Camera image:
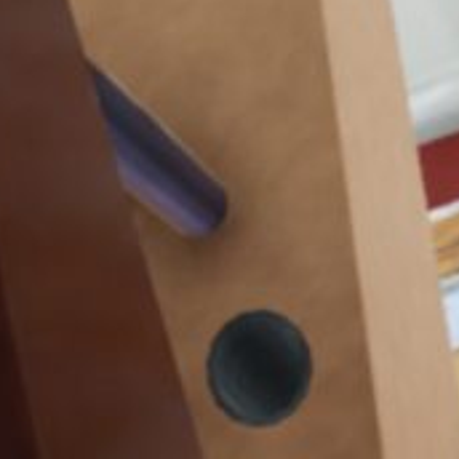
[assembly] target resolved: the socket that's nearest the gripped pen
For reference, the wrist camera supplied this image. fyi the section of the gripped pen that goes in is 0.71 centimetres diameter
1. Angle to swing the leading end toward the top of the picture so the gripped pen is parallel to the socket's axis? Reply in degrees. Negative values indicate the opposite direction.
-2

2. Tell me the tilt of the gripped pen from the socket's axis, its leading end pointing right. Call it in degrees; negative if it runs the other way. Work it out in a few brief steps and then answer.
Leading end at (202, 208)
20 mm back along its center line: (117, 133)
If it were straight, that would be at (127, 122)
The difference has a component of 11.1 px left
At about 10.05 px/mm, that's 11.1 / 10.05 = 1.1 mm
Its rear end leans asin(1.1 / 20) = 3° that way, so its leading end points right
Answer: 3

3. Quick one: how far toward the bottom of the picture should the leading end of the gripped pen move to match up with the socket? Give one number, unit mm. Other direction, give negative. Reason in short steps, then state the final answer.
Leading end at (202, 208), socket at (258, 367)
Gap along the axis ≈ 0.6 mm
Pushed straight in, it lands at (204, 211)
Its miss has a component of 163.6 px toward the top of the picture
Scale that way ≈ 10.34 px/mm
Offset = 163.6 / 10.34 = 15.8 mm
Answer: 15.8

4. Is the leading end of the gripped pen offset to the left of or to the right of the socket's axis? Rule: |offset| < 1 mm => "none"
left
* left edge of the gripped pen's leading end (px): (173, 215)
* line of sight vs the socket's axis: 25 degrees
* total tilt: 4 degrees
